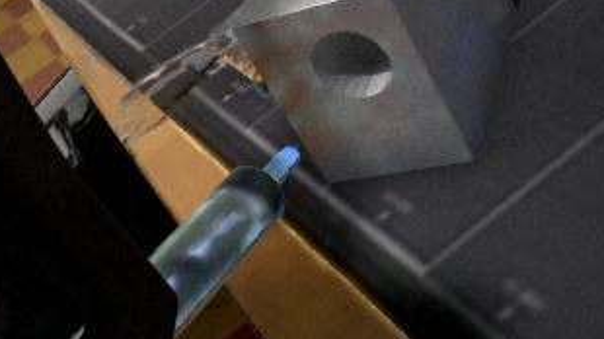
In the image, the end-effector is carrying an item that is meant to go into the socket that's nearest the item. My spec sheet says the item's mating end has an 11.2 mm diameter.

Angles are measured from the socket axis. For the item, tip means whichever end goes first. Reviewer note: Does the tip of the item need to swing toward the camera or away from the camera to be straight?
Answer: The tip needs to swing 3° toward the camera.
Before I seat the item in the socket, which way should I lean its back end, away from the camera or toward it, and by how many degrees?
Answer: Away from the camera, by 3 degrees.
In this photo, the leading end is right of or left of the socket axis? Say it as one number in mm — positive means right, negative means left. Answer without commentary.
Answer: -3
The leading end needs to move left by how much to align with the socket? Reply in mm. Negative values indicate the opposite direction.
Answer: -3
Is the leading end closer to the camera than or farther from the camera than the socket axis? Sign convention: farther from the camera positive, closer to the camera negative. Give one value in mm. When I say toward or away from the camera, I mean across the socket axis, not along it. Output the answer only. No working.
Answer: 9
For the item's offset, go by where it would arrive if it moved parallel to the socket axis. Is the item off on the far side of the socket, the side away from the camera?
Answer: Yes
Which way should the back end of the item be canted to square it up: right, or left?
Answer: It should be canted right.
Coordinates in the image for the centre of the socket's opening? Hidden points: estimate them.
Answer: (351, 65)
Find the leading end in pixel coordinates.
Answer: (292, 153)
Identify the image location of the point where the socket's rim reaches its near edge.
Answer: (364, 36)
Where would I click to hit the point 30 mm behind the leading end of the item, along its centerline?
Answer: (199, 256)
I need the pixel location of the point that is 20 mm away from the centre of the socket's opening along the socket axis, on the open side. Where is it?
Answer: (319, 138)
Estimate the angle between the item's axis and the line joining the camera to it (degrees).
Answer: 47 degrees
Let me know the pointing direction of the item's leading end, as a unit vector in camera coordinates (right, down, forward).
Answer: [0.52, -0.51, 0.69]
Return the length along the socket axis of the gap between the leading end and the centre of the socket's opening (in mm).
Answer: 18 mm
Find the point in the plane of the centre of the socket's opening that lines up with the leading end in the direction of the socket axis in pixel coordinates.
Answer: (321, 89)
